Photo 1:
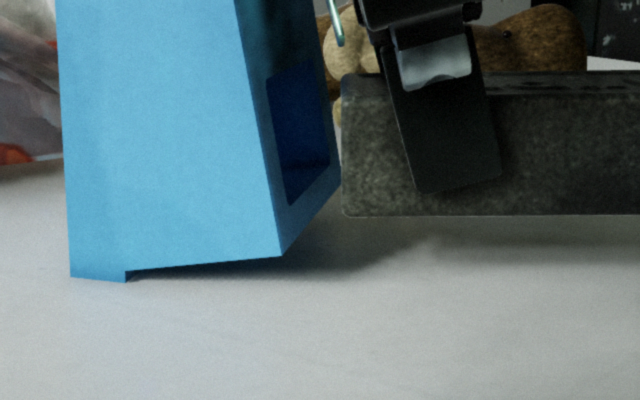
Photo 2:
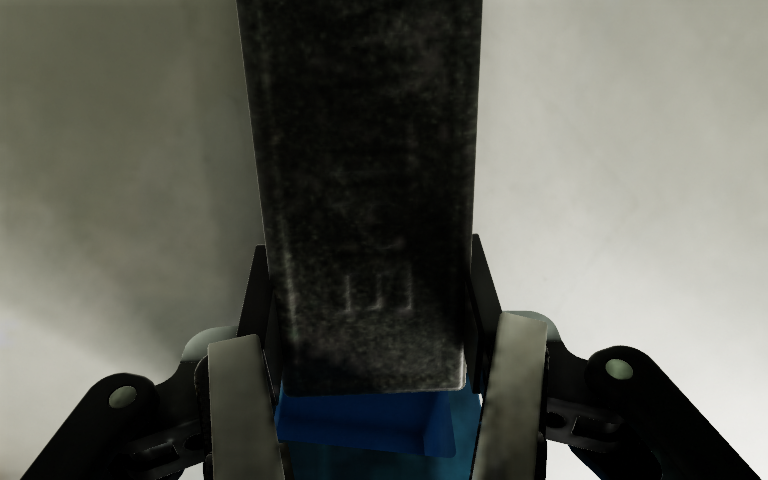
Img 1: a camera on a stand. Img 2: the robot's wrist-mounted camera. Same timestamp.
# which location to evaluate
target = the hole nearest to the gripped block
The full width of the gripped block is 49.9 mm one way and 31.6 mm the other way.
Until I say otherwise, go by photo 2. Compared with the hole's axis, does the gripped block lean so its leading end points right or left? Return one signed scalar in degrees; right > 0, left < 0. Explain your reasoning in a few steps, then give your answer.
Leading end at (373, 362)
50 mm back along its center line: (368, 204)
If it were straight, that would be at (408, 219)
The difference has a component of 44.4 px left
At about 3.93 px/mm, that's 44.4 / 3.93 = 11.3 mm
Its tail end leans asin(11.3 / 50) = 13° that way, so its leading end points right
Answer: 13
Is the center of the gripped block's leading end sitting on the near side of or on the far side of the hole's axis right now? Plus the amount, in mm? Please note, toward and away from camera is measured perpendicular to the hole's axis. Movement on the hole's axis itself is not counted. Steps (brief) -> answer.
Photo 2: leading end at (373, 362), hole at (366, 400)
Photo 1: leading end at (340, 140), hole at (301, 126)
Let g be the gap along the axis, d the offset away from photo 2's camera, and s the offset to the right in photo 2
s ≈ -0.6 mm
In photo 2 it looks 11.0 mm out along the axis: 0.66 g + 0.75 d = 11.0
In photo 1 it looks 10.4 mm out along the axis: 0.96 g - 0.01 d - 0.27 s = 10.4
Solving: g = 10.7 mm, d = 5.2 mm
Answer: far side, 5.2 mm
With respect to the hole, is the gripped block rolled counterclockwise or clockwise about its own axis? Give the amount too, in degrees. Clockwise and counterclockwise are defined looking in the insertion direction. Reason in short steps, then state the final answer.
Across its leading end, its midline runs from (290, 366) to (456, 359)
Matched to the hole, that would run from (290, 365) to (456, 359)
So it's rolled about 1° counterclockwise
Answer: counterclockwise, 1°
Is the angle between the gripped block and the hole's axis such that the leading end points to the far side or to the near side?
near side
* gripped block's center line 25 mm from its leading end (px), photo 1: (430, 139)
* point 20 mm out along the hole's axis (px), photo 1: (370, 117)
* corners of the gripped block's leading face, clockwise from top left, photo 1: (340, 73), (341, 173), (341, 218), (340, 98)
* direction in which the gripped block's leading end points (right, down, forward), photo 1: [-1.00, 0.01, 0.03]
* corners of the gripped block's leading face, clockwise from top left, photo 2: (296, 336), (448, 330), (465, 393), (283, 401)
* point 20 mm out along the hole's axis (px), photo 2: (378, 352)
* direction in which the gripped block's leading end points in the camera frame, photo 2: [0.02, 0.92, 0.40]
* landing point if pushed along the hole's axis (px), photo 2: (367, 387)
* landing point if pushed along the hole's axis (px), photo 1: (304, 144)
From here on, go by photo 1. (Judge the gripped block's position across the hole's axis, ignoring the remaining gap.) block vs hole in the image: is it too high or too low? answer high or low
low
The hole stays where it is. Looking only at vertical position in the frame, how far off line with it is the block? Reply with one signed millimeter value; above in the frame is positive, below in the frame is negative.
-5.2 mm
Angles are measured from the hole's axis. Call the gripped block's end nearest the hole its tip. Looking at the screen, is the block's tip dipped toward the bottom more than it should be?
No
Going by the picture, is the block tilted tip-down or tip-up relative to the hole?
tip-up
